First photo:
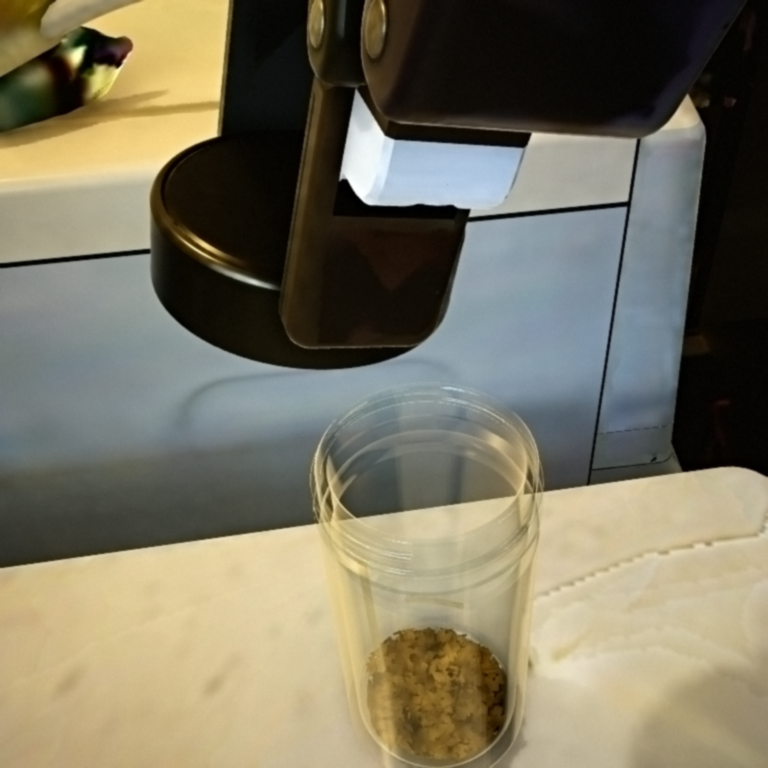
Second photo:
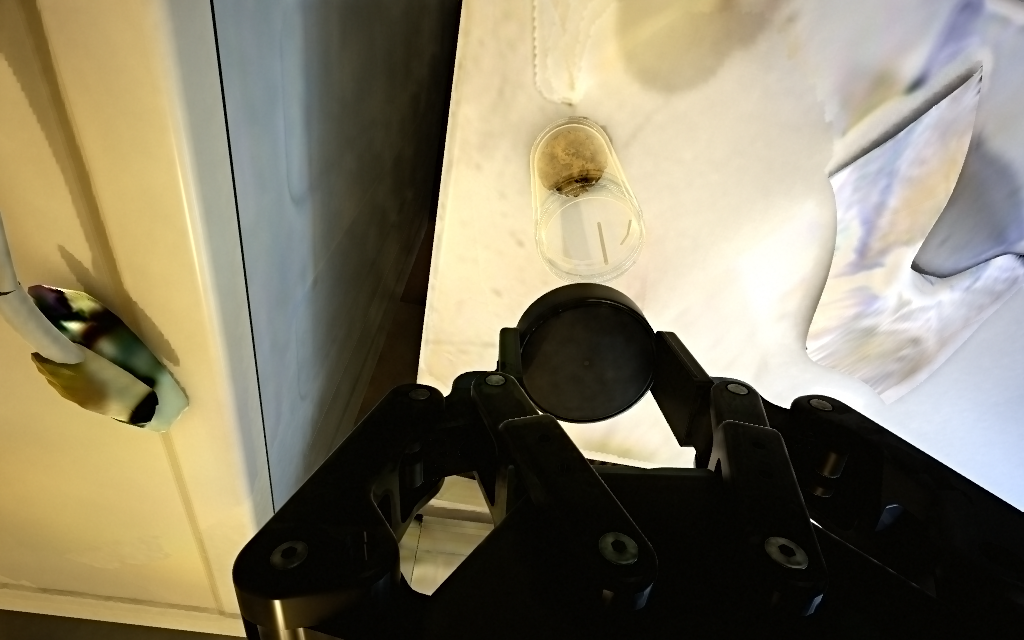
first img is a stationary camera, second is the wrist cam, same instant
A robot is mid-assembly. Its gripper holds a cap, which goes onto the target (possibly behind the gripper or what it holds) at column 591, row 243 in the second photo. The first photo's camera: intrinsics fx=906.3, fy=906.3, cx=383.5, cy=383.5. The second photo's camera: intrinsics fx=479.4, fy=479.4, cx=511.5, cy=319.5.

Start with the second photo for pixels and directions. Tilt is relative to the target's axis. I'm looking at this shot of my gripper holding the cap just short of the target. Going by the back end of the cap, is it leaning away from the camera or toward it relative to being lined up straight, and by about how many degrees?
Toward the camera, 10.6°
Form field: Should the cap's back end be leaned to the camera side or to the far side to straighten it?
The back end should be leaned 10.6° to the far side.
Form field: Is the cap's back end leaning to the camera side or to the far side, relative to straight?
The back end leans 10.6° to the camera side.
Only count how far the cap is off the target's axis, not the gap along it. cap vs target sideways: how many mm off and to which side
11 mm, left
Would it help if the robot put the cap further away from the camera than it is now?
No
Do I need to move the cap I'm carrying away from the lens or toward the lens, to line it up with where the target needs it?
I need to move it toward the lens.
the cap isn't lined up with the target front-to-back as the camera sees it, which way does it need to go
forward, toward the camera
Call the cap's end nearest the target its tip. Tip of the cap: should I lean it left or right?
Right.
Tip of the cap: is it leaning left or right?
Left.
